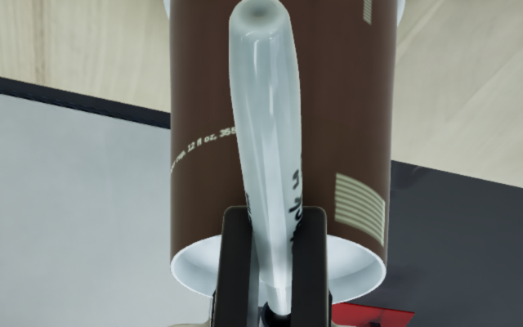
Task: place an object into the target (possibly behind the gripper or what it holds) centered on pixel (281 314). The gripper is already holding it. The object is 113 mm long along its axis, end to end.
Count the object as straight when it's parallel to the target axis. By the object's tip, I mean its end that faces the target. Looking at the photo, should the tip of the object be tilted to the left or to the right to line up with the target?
To the left.
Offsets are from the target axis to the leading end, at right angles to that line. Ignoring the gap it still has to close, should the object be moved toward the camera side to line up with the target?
Yes
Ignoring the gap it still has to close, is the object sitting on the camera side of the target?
No
